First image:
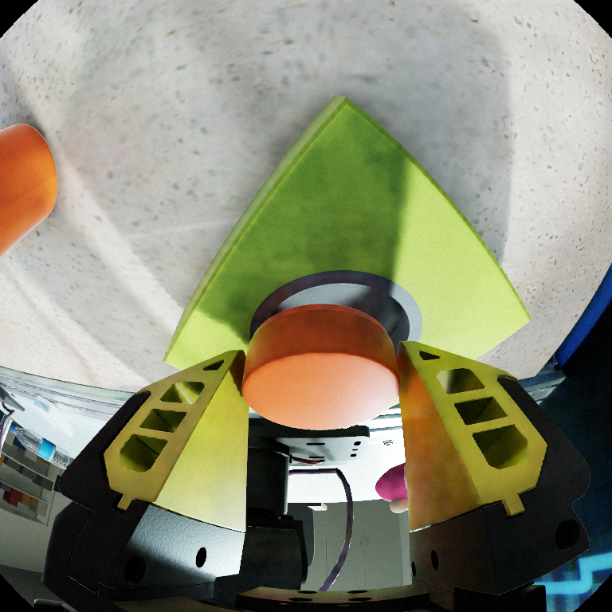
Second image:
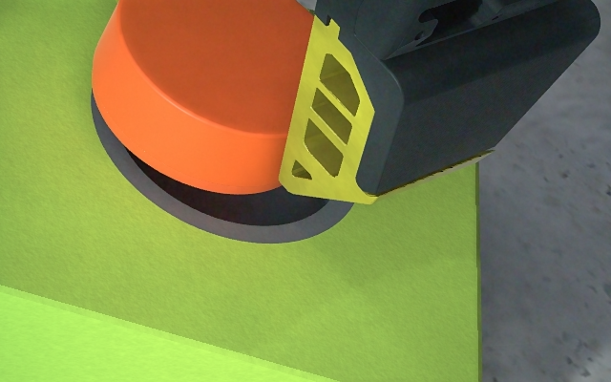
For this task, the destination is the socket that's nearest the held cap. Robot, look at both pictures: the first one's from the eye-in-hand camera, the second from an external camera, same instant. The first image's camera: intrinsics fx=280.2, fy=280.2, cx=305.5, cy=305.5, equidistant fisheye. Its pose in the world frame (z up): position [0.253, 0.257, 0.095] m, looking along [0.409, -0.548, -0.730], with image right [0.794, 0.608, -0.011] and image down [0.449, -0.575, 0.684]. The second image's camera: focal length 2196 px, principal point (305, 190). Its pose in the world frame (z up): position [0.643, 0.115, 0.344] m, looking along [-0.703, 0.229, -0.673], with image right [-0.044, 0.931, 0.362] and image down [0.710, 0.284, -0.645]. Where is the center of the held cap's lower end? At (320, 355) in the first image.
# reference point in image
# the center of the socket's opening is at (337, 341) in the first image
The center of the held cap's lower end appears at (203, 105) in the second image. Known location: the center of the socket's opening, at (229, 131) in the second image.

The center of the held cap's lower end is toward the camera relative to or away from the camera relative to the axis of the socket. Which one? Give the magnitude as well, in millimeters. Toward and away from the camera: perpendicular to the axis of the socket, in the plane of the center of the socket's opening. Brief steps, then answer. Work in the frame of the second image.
The second image: leading end at (203, 105), socket at (229, 131)
The first image: leading end at (320, 355), socket at (337, 341)
Let g be the gap along the axis, d the offset away from the second image's camera, and s the offset to the right in the second image
s ≈ -7.3 mm
In the second image it looks 2.3 mm out along the axis: 0.74 g + 0.67 d + 0.01 s = 2.3
In the first image it looks 4.6 mm out along the axis: 0.77 g - 0.55 d - 0.32 s = 4.6
Solving: g = 3.1 mm, d = 0.2 mm
So: away, 0.2 mm

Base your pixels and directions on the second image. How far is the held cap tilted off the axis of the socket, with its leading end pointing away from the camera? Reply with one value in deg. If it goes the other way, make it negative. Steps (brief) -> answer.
Leading end at (203, 105)
10 mm back along its center line: (220, 73)
If it were straight, that would be at (219, 73)
The difference has a component of 0.6 px away from the camera
At about 3.13 px/mm, that's 0.6 / 3.13 = 0.2 mm
Its back end leans asin(0.2 / 10) = 1° that way, so its leading end points toward the camera
So: -1
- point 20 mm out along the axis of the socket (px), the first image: (341, 390)
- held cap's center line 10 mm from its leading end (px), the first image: (321, 379)
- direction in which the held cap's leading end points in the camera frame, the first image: [0.02, -0.67, 0.74]
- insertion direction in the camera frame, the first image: [0.01, -0.68, 0.73]
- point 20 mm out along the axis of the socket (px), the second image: (262, 67)
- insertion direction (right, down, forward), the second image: [-0.36, 0.64, 0.67]
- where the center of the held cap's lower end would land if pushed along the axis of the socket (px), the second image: (199, 115)
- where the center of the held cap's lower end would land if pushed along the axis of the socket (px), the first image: (320, 349)
